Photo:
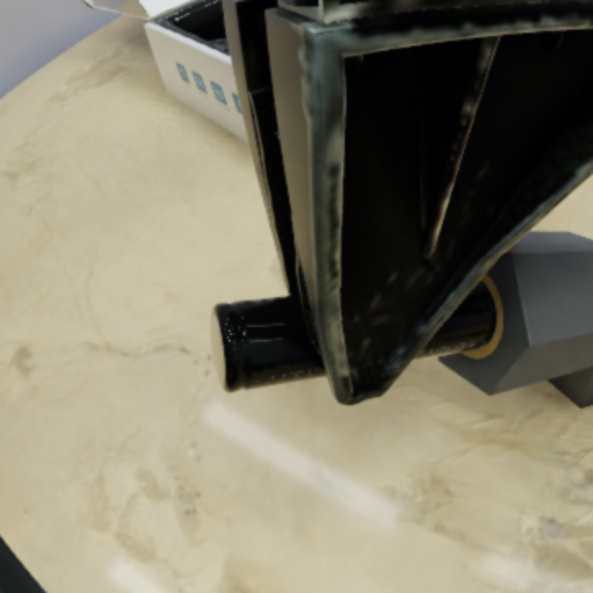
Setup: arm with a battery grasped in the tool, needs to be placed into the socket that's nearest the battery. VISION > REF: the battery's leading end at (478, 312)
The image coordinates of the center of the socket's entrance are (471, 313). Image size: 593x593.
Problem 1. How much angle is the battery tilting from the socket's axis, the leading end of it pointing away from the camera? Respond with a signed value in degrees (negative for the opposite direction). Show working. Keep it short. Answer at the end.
If it were straight, the battery would be seen about 50° from end-on
It's seen about 53° from end-on
Its rear end leans 53 - 50 = 3° away from the camera, so its leading end points toward the camera
So: -3
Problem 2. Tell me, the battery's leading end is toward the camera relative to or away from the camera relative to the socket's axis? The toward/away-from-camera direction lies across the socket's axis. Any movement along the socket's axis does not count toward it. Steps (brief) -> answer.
Leading end at (478, 312), socket at (471, 313)
Gap along the axis ≈ 2.8 mm
Pushed straight in, it lands at (486, 311)
Its miss has a component of 15.0 px toward the camera
Scale that way ≈ 2.41 px/mm
Offset = 15.0 / 2.41 = 6.2 mm
So: Toward
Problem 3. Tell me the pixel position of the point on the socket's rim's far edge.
(449, 316)
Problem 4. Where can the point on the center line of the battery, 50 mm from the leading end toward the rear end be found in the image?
(292, 336)
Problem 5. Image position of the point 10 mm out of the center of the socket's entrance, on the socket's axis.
(442, 317)
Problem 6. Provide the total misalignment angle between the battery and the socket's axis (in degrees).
3°
